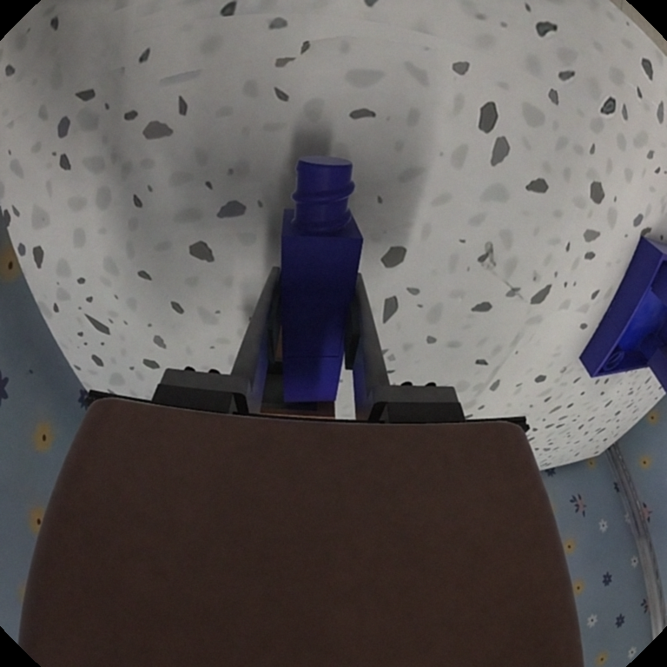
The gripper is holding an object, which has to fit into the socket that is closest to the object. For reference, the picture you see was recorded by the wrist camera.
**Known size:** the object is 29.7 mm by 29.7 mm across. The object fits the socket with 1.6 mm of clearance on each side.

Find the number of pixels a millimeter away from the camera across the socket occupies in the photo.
1.3
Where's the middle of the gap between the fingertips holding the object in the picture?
[315, 288]
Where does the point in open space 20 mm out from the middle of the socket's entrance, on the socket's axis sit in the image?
[284, 359]
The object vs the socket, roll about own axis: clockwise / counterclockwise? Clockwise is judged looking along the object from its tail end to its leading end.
Counterclockwise
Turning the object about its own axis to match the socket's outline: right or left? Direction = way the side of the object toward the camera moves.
Left
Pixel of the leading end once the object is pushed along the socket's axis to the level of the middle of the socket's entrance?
[308, 383]
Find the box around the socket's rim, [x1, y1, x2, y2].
[254, 360, 312, 405]
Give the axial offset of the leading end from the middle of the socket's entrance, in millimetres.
2
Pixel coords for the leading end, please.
[308, 381]
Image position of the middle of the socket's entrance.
[284, 381]
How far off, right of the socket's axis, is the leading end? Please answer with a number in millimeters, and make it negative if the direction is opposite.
14
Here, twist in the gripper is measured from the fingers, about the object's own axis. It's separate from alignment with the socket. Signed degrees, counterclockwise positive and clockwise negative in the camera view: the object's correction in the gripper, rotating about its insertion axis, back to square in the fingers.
-6°
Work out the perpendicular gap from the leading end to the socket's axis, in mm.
14
